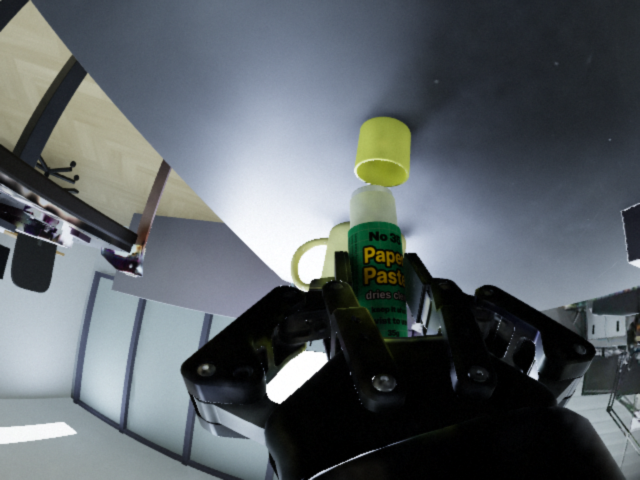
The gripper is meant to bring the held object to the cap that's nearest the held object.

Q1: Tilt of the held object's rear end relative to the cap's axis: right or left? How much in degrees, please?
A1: right, 9°

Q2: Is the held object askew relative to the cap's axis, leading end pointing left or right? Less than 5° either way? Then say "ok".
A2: left

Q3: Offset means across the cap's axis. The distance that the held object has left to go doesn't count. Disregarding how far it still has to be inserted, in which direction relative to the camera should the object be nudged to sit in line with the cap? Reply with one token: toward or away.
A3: toward

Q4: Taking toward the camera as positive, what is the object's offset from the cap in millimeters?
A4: -18.5 mm

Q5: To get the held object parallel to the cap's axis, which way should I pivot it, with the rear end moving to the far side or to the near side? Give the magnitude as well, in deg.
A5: far side, 5°

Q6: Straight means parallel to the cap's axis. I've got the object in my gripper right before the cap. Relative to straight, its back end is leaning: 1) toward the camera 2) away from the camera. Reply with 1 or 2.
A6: 1

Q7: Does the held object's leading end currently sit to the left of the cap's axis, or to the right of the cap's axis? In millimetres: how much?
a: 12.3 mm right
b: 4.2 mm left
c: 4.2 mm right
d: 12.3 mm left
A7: b

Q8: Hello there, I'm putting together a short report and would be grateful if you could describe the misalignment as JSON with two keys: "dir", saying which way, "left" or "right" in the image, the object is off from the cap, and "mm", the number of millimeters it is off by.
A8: {"dir": "left", "mm": 4.2}

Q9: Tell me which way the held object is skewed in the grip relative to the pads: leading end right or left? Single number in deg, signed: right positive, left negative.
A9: 0

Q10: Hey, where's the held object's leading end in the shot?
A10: (371, 195)

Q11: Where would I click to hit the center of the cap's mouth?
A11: (381, 173)

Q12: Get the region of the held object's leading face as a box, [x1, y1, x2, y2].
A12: [351, 184, 392, 205]

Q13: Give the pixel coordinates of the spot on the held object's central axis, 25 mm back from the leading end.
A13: (374, 233)

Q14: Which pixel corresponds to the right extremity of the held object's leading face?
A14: (392, 195)

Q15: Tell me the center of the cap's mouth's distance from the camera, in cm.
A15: 17.4 cm

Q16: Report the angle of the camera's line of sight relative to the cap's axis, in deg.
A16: 59°

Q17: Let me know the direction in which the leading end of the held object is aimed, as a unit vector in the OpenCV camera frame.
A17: [0.02, -0.92, 0.40]

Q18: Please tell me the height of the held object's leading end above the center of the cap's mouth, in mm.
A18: 4.7 mm

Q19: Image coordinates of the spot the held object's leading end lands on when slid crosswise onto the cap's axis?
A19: (380, 181)

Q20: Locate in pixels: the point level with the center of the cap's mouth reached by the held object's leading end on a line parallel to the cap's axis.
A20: (372, 188)

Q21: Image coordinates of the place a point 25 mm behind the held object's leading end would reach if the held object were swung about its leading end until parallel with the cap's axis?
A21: (366, 235)
